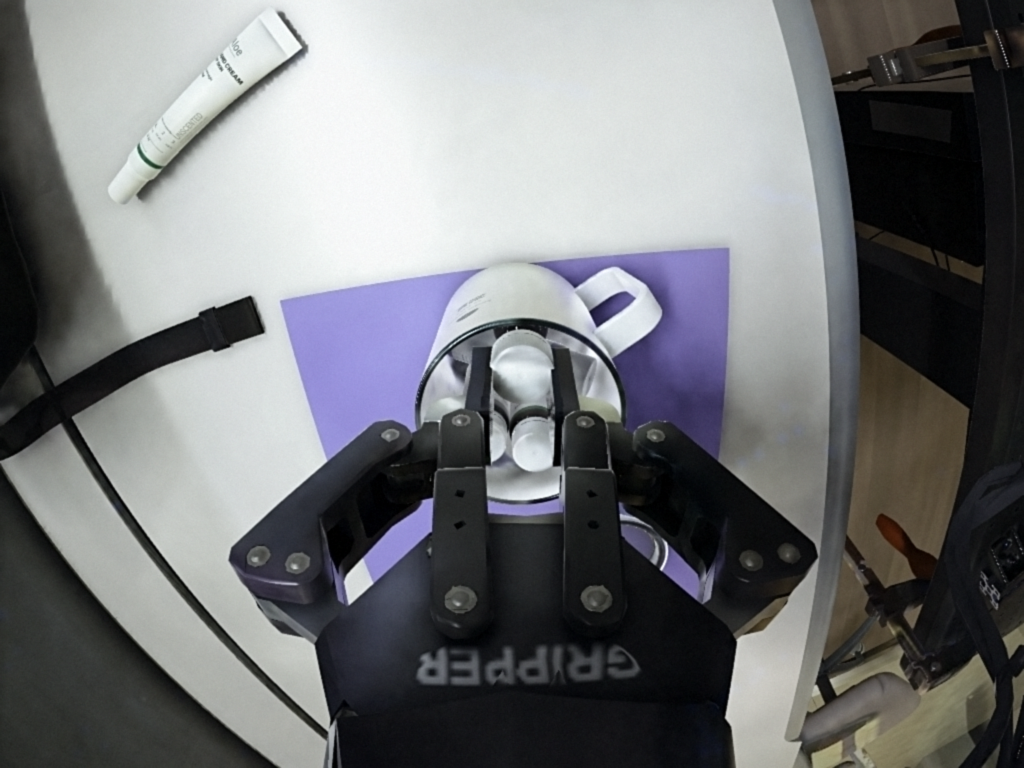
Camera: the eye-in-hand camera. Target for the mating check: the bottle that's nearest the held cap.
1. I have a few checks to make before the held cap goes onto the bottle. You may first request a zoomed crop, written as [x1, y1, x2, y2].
[450, 260, 600, 410]
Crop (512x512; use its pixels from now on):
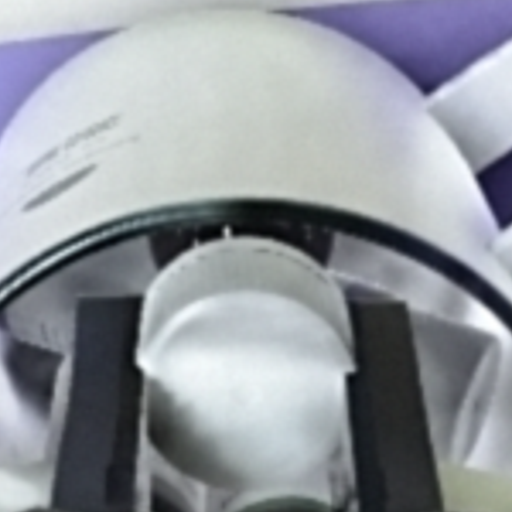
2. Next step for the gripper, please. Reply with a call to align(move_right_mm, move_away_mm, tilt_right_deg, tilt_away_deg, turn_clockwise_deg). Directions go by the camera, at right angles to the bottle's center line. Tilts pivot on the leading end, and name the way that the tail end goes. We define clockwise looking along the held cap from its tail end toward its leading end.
align(0.7, 4.6, 1, -1, 0)
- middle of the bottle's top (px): (244, 257)
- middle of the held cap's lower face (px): (243, 337)
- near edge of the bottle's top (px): (239, 192)
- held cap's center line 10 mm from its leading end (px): (245, 379)
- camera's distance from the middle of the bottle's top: 21.2 cm
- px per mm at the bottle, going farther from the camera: 7.9
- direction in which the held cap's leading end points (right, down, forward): [0.00, -0.44, 0.90]
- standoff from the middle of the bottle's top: 36 mm
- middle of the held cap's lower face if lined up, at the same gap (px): (253, 378)
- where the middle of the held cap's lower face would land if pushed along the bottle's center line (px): (235, 221)
